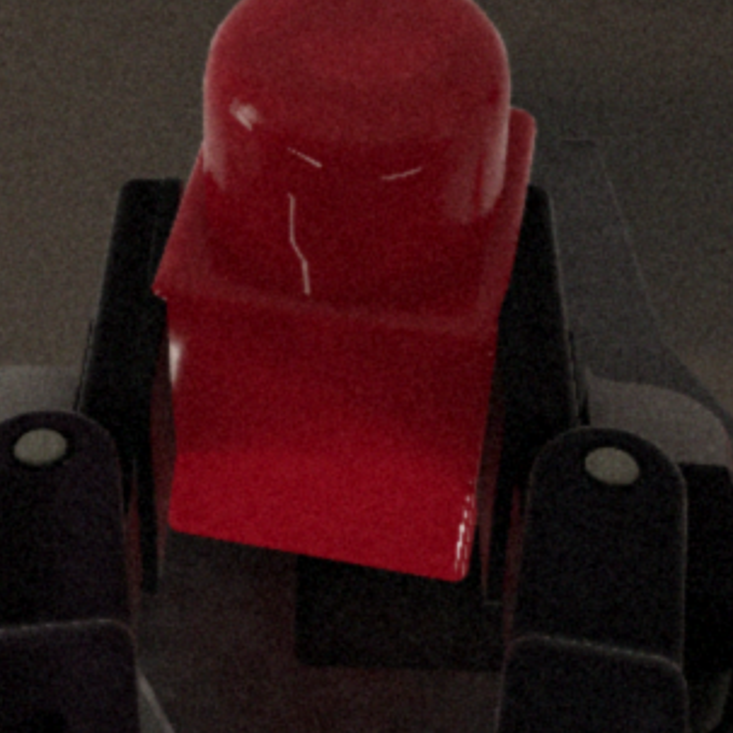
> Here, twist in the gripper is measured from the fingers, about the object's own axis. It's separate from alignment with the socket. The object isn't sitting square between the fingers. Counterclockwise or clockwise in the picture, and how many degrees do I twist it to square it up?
Counterclockwise, 10°
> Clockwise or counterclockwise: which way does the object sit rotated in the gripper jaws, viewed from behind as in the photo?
Clockwise
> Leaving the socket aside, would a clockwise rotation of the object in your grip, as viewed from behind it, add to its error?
Yes
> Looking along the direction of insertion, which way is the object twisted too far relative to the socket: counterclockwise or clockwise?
clockwise
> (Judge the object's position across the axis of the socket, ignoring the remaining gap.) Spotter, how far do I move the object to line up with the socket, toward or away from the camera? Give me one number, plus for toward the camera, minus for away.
+1.0 mm
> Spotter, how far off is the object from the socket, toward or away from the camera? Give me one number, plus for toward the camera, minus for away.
-1.0 mm
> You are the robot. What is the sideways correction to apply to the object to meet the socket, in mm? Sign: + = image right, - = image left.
+13.1 mm
